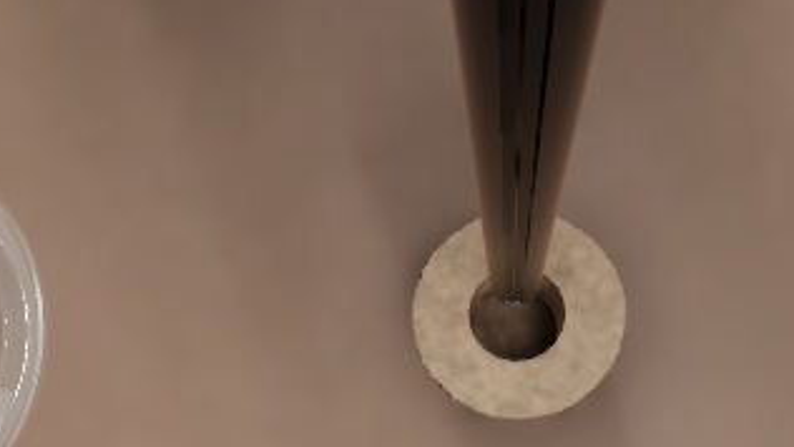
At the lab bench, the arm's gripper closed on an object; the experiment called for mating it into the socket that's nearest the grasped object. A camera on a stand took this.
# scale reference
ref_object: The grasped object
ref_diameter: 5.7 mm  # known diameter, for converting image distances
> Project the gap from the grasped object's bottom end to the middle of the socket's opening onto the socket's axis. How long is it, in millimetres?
Can't tell exactly from nearly end-on: probably 0 to 3 mm. A side view would settle it.
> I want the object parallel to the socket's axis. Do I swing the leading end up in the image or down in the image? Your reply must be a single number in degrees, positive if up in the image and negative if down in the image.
1
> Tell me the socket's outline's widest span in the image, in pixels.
97 px
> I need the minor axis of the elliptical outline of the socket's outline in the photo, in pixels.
93 px
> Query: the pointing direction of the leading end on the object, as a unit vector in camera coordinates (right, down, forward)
[0.19, 0.08, 0.98]
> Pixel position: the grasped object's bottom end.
(514, 281)
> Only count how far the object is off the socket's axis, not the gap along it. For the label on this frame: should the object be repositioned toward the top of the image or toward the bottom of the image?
Bottom
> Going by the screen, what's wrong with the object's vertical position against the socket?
It's high
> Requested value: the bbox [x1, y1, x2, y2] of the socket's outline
[468, 267, 565, 360]
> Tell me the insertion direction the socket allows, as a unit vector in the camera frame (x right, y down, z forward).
[0.19, 0.07, 0.98]
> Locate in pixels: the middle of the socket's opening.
(516, 313)
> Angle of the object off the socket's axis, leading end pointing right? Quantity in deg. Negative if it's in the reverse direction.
0
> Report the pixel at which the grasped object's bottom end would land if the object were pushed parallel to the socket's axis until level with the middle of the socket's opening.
(514, 282)
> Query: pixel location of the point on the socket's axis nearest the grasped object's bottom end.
(516, 312)
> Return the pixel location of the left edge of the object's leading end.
(489, 281)
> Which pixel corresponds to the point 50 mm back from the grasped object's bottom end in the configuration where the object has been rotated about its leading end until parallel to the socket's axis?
(522, 114)
